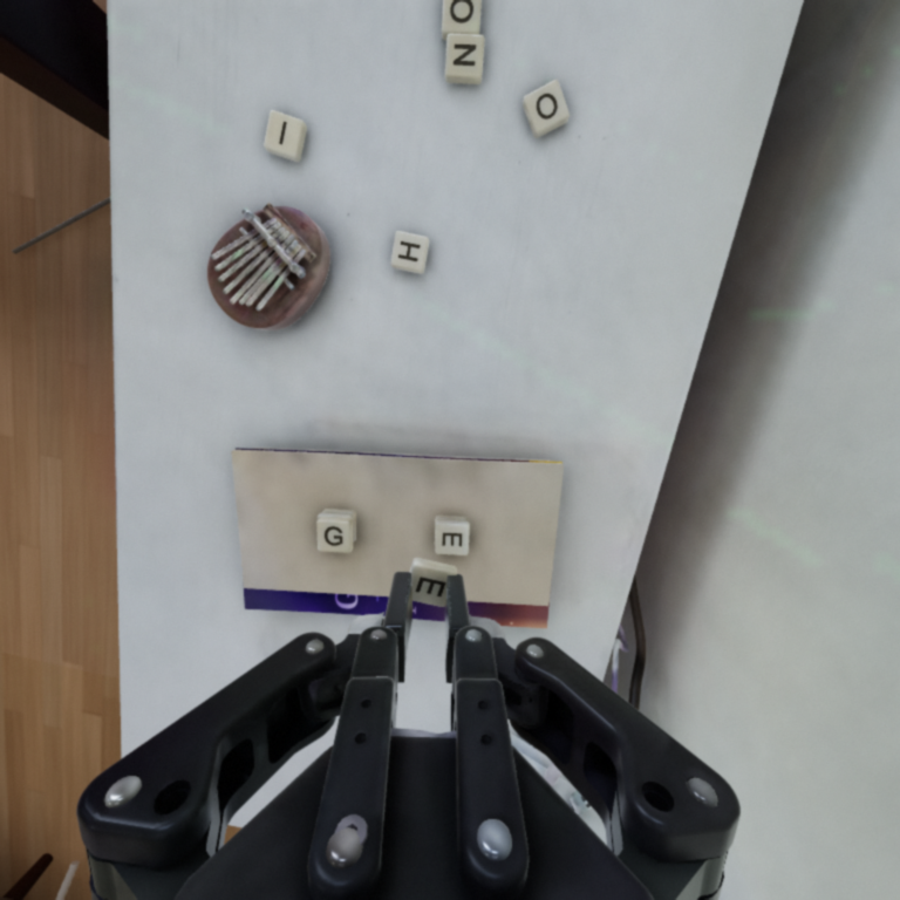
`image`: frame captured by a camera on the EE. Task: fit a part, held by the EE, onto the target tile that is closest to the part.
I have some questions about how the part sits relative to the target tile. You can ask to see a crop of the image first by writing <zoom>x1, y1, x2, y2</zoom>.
<zoom>360, 480, 520, 640</zoom>
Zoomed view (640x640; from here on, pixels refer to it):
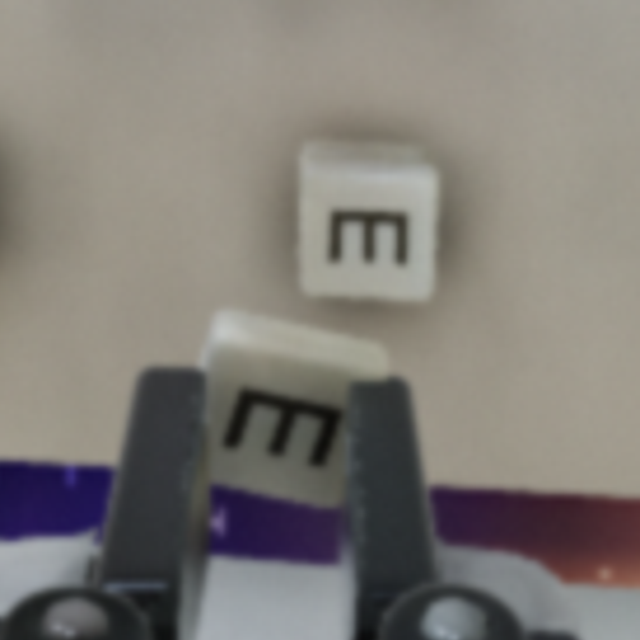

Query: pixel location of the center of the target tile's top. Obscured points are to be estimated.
x=367, y=237

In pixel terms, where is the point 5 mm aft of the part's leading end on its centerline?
x=279, y=427

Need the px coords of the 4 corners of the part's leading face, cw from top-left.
x=216, y=304, x=391, y=344, x=340, y=481, x=172, y=445

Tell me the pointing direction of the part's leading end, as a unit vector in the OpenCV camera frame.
[-0.02, -0.38, 0.93]

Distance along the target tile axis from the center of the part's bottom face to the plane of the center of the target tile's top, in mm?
53.9 mm

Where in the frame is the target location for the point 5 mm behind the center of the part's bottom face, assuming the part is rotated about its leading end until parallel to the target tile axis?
x=275, y=420

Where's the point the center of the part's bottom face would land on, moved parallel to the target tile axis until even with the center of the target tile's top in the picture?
x=318, y=193

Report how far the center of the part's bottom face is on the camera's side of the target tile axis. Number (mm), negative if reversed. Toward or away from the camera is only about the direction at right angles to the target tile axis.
5.6

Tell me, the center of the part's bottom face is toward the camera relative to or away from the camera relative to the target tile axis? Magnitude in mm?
toward, 5.6 mm

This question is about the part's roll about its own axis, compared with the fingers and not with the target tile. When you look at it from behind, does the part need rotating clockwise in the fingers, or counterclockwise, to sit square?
counterclockwise

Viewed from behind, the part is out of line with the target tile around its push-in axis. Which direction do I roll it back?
Counterclockwise

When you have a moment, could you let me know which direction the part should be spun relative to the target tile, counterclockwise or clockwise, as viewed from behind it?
Counterclockwise

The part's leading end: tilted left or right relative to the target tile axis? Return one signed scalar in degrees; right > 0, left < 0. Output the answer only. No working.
-5.4

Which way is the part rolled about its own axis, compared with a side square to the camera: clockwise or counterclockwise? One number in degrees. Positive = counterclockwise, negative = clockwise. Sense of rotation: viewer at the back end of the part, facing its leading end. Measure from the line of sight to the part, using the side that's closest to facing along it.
-13.7

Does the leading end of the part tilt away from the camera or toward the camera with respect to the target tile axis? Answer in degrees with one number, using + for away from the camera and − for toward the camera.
-9.2

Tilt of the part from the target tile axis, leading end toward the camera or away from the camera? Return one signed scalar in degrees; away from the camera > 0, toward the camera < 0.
-9.2

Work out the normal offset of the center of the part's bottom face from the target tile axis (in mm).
9.7 mm

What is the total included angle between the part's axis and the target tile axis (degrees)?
10.6 deg
